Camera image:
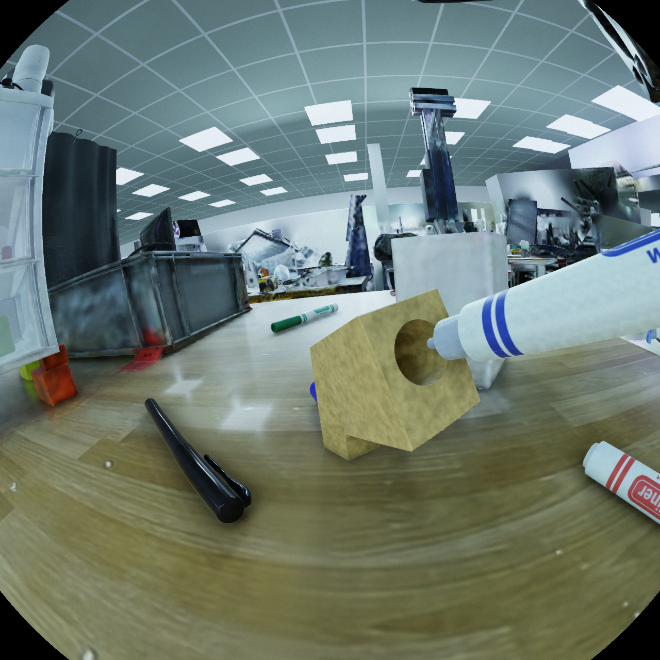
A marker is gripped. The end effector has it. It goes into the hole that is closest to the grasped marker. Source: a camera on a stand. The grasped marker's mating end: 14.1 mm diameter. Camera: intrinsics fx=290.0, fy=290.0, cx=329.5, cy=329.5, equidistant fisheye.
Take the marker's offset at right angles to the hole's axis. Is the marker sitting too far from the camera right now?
Yes

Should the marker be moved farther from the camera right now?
No

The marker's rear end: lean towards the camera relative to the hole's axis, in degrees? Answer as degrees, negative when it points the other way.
-3.0

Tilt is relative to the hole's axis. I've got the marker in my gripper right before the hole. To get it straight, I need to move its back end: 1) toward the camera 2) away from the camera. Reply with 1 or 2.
1

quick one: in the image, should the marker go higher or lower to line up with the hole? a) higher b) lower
b

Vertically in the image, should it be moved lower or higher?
Lower

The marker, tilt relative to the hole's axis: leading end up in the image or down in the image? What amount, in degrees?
Up, 2.2°

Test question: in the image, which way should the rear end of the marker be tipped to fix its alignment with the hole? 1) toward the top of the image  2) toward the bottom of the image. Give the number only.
1
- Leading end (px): (428, 344)
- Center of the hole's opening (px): (422, 352)
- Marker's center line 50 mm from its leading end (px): (606, 295)
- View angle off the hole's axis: 38.1°
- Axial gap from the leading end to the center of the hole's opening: 2.1 mm
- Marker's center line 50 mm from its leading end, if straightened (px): (600, 285)
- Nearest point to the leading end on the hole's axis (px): (427, 350)
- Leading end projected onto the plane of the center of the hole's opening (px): (424, 345)
